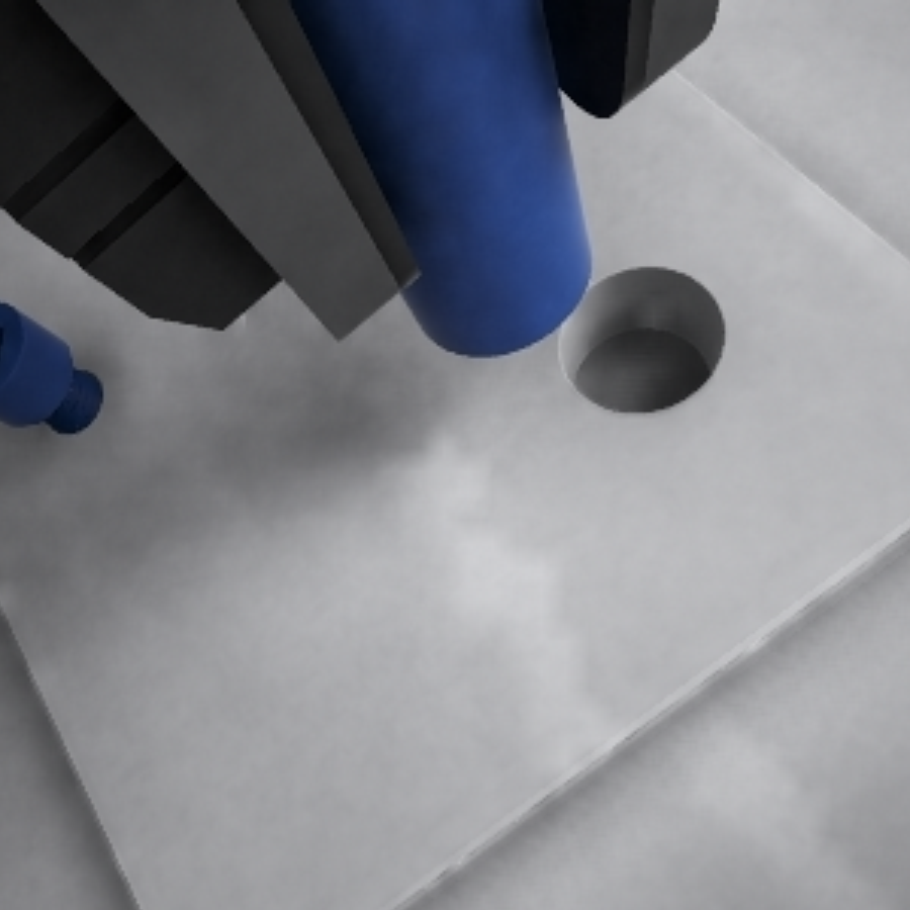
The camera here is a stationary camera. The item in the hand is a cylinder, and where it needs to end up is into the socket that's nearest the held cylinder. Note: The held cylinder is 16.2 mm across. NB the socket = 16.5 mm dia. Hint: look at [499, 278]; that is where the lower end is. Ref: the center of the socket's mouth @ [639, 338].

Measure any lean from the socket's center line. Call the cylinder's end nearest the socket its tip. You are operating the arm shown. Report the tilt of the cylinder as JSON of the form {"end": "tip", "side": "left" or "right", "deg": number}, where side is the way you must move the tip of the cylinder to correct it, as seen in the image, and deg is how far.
{"end": "tip", "side": "left", "deg": 3}
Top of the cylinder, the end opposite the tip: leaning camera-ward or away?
Away
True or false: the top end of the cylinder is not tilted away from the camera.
False
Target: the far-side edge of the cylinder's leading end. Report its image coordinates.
[490, 206]
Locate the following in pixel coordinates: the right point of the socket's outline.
[722, 319]
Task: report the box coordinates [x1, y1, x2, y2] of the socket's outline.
[560, 267, 723, 412]
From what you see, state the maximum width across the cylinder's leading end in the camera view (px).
190 px
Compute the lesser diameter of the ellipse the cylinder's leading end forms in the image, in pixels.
146 px
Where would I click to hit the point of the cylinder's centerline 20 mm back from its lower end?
[421, 79]
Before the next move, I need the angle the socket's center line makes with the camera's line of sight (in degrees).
28°
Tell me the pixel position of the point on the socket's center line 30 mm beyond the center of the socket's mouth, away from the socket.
[635, 128]
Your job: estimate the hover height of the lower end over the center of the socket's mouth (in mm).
18.0 mm
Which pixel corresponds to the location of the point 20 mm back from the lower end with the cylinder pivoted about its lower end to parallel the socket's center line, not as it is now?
[439, 99]
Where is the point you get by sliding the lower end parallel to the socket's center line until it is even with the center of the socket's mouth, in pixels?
[530, 369]
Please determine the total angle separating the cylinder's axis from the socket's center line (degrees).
6°
